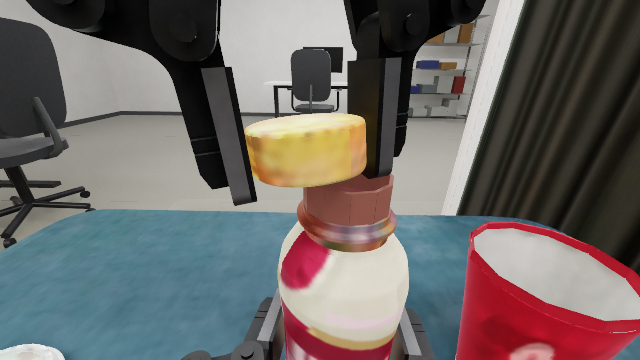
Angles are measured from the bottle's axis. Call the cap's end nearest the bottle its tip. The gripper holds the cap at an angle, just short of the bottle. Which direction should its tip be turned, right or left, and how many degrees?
Left, 4 degrees

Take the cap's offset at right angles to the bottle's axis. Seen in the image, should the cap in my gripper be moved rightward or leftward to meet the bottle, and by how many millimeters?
Rightward, 13.9 mm

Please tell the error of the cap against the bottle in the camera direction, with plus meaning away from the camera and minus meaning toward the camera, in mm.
-4.8 mm
